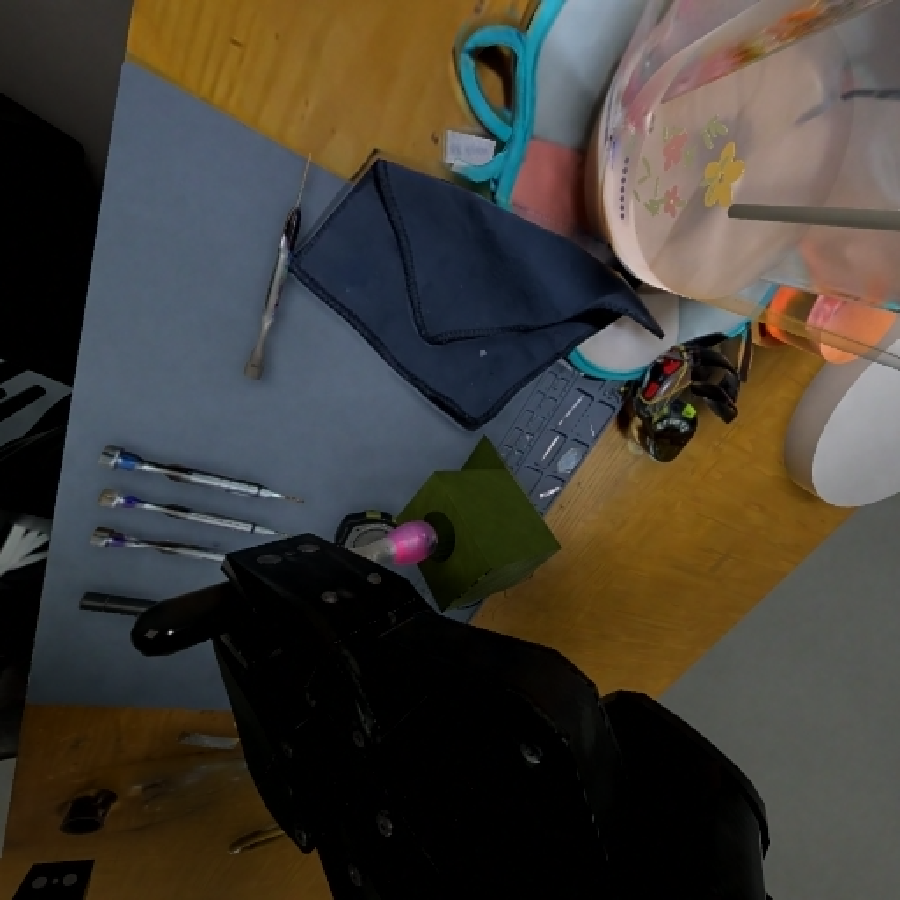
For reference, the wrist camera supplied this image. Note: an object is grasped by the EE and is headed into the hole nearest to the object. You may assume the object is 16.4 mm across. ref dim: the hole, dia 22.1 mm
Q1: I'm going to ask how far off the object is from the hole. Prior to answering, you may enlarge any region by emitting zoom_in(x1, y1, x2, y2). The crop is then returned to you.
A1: zoom_in(290, 430, 470, 610)
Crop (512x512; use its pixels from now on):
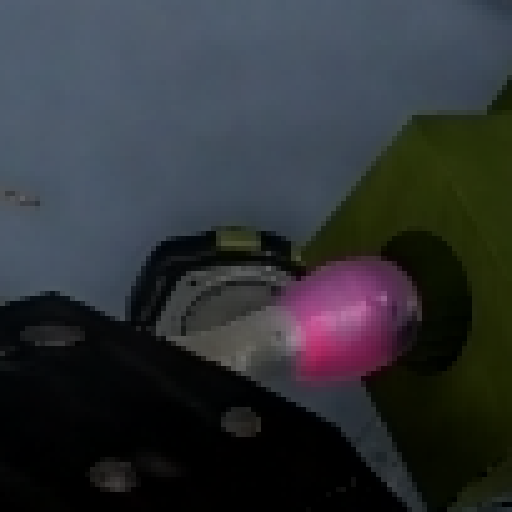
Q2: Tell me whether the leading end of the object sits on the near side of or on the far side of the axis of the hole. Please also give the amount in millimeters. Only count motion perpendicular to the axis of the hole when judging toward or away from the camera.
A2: Far side, 0.6 mm
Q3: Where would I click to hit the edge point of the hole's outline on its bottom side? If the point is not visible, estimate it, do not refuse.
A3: (430,376)
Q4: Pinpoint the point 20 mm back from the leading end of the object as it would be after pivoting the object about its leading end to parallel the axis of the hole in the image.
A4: (296,318)
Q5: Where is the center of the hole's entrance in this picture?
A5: (418,301)
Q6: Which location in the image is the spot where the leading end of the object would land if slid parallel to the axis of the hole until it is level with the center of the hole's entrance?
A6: (415,298)
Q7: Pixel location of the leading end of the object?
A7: (400,300)
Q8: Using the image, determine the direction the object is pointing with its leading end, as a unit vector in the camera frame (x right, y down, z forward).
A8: [0.58, -0.04, 0.81]
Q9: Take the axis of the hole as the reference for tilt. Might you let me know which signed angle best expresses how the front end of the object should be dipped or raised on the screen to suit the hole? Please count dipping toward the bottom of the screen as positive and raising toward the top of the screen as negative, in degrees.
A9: +6.1°
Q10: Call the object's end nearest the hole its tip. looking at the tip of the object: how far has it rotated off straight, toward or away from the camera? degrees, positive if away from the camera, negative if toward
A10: +6.6°
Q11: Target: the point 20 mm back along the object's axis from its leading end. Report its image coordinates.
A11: (309,332)
